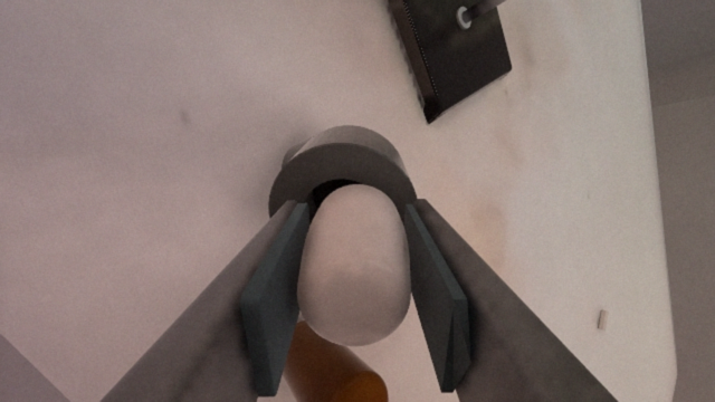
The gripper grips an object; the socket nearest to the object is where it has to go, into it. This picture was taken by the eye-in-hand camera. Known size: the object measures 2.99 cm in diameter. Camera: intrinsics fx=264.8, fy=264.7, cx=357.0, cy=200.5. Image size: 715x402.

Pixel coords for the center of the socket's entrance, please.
(343, 218)

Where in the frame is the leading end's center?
(357, 224)

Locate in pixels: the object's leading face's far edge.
(352, 260)

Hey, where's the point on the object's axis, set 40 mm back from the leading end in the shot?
(353, 297)

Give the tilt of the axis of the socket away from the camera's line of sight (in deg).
29.0°

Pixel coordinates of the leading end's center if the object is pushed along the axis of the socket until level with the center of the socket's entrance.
(358, 218)

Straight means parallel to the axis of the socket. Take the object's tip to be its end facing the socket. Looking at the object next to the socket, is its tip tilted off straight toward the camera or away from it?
Its tip is tilted off away from the camera.

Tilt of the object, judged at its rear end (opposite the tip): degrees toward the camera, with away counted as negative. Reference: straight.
7.3°
